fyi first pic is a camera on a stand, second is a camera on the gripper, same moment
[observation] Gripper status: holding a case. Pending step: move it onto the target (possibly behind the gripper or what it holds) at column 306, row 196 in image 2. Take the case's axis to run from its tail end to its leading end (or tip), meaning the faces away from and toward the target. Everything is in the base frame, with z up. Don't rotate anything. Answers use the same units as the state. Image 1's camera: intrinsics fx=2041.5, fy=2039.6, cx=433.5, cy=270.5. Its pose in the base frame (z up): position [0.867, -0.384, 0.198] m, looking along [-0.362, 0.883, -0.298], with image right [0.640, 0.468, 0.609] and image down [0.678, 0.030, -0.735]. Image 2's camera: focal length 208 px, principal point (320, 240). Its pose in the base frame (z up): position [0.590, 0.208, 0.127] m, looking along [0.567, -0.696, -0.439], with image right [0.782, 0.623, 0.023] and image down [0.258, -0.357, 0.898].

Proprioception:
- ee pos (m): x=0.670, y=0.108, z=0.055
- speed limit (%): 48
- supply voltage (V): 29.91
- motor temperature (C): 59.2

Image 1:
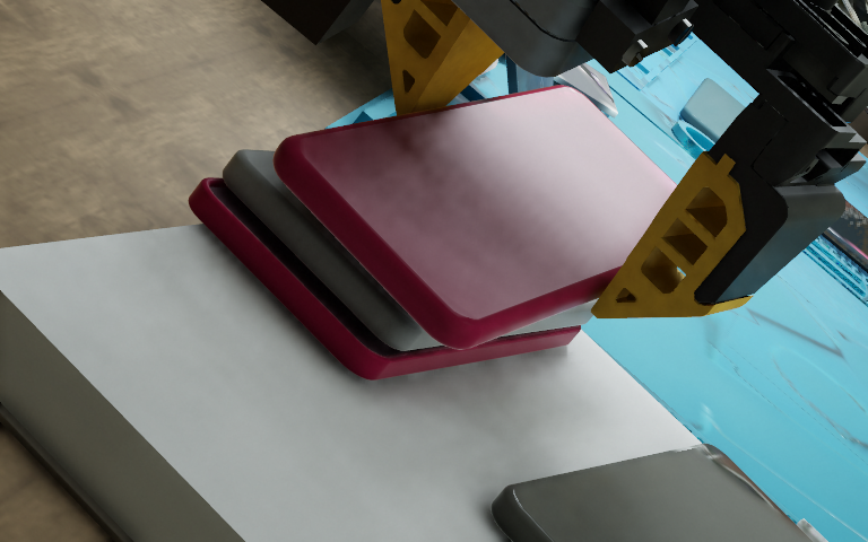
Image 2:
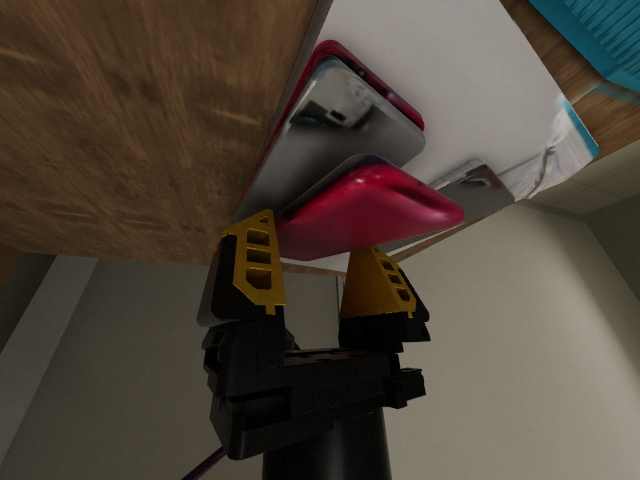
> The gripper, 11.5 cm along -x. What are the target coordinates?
x=0.555, y=0.108, z=0.055
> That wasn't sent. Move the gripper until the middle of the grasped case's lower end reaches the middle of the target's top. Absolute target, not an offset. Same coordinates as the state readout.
x=0.656, y=0.112, z=0.036
